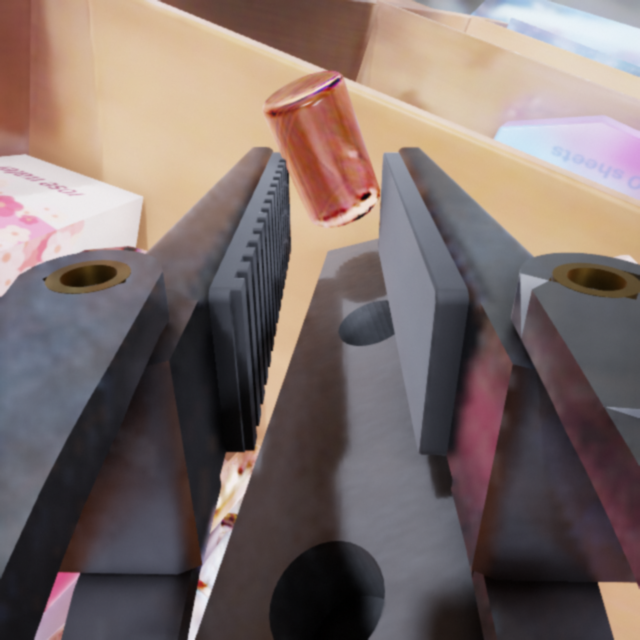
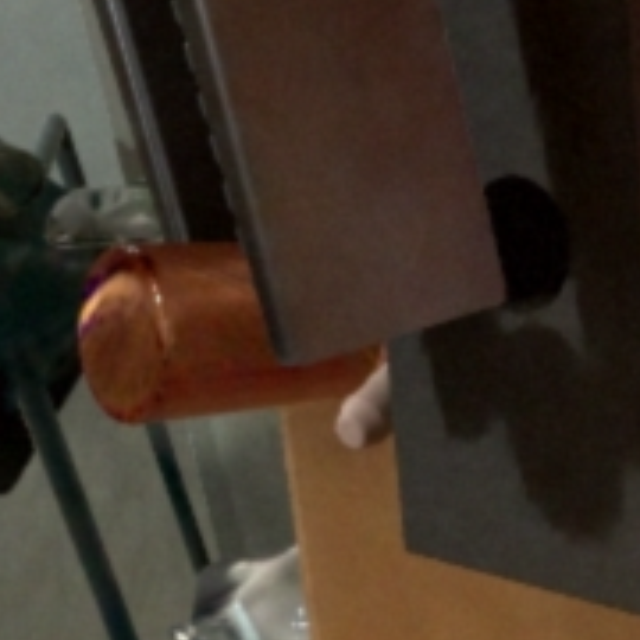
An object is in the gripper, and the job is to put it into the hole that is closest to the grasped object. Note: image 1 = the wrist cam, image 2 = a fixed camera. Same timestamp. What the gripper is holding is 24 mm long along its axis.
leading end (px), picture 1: (345, 206)
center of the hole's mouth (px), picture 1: (372, 322)
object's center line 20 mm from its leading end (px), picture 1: (309, 113)
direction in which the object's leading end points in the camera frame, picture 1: [0.35, 0.71, 0.61]
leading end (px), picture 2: (339, 320)
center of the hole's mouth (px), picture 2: (516, 245)
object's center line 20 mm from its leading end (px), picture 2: (163, 331)
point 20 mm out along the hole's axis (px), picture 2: (391, 271)
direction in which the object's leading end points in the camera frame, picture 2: [0.67, 0.00, 0.74]
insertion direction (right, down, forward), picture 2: [0.65, -0.14, 0.74]
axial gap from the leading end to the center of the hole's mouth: 26.0 mm
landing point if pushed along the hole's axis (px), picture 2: (506, 280)
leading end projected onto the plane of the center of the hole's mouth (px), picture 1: (382, 309)
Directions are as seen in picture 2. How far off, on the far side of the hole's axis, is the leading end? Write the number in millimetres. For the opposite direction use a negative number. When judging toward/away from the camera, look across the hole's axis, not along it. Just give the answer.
2.7
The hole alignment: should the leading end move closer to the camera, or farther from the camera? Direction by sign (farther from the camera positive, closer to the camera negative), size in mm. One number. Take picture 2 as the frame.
-2.7
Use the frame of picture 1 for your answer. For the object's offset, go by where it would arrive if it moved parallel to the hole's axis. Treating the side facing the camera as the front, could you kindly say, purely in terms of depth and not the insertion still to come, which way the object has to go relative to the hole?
Toward the front
